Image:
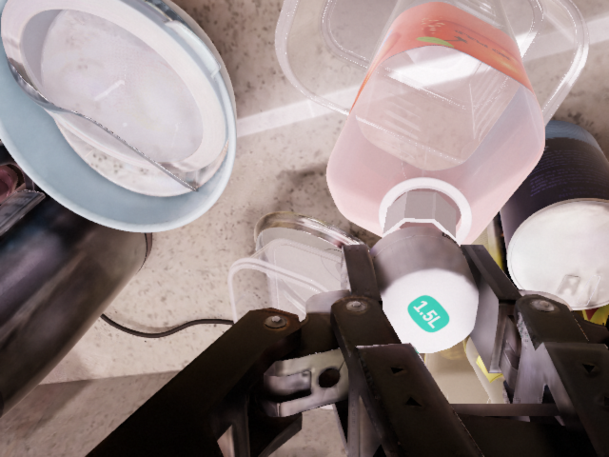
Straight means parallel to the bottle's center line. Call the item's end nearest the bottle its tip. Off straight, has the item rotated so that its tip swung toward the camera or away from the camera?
Away from the camera
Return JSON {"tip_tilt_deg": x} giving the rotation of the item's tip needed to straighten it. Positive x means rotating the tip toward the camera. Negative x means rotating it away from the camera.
{"tip_tilt_deg": 5}
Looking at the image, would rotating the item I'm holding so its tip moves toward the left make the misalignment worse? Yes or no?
Yes
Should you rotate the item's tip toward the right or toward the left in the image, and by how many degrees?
Toward the right, 13°
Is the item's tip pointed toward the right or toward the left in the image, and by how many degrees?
Toward the left, 13°
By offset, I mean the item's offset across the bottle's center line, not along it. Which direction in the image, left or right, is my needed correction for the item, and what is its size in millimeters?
Right, 0.7 mm
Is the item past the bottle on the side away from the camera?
No
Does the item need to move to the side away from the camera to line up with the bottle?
Yes
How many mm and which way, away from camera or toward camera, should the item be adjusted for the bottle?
2.6 mm away from the camera.
